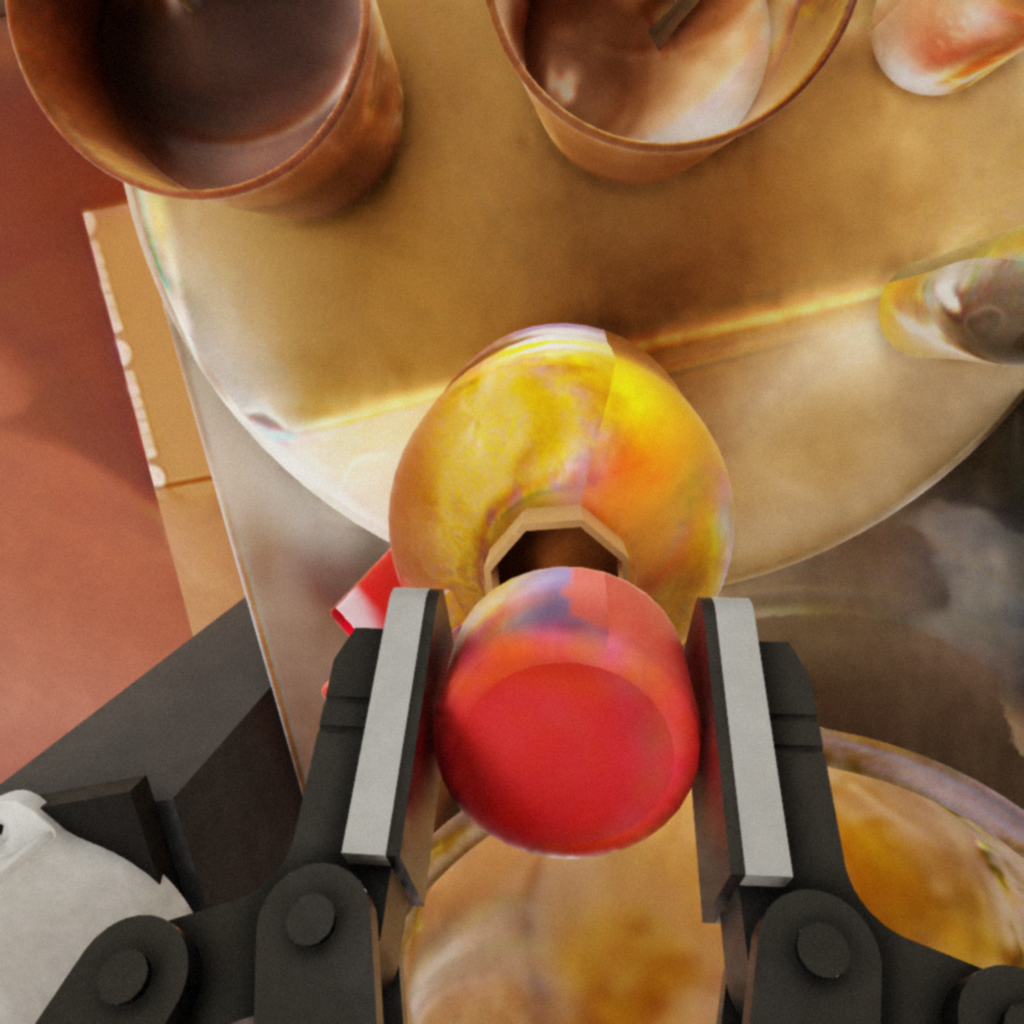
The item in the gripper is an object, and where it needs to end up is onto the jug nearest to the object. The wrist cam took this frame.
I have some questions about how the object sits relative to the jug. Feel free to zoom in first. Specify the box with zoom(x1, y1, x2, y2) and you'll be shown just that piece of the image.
zoom(320, 440, 750, 870)
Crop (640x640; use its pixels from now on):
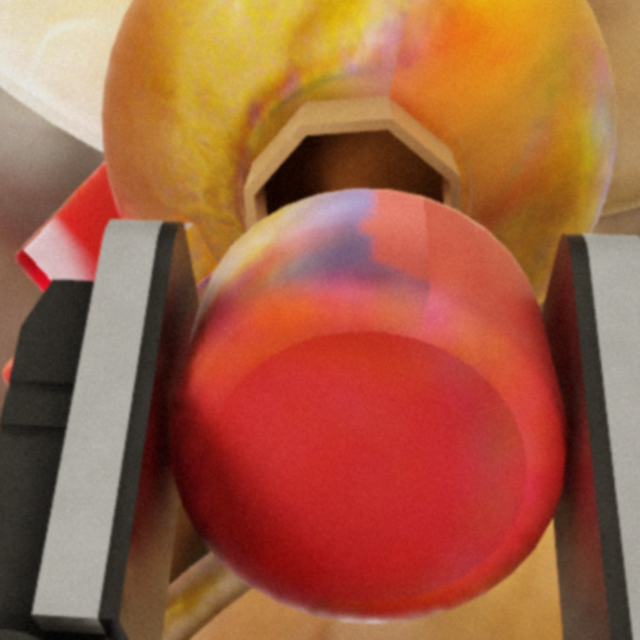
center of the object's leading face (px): (368, 343)
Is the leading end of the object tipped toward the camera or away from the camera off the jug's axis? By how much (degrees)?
toward, 9 deg
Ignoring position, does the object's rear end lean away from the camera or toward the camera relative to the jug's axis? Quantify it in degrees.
away, 9 deg
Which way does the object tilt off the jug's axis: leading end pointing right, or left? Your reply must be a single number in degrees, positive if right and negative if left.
1
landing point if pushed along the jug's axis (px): (366, 245)
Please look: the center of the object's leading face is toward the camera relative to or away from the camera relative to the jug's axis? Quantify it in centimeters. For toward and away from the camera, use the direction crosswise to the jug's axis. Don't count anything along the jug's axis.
away, 0.2 cm
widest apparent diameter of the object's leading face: 346 px
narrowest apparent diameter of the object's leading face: 302 px
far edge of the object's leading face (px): (369, 488)
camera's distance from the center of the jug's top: 16.3 cm
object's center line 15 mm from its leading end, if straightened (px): (369, 403)
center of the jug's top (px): (355, 228)
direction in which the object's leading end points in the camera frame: [0.07, -0.33, 0.94]
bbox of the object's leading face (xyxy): [198, 184, 543, 488]
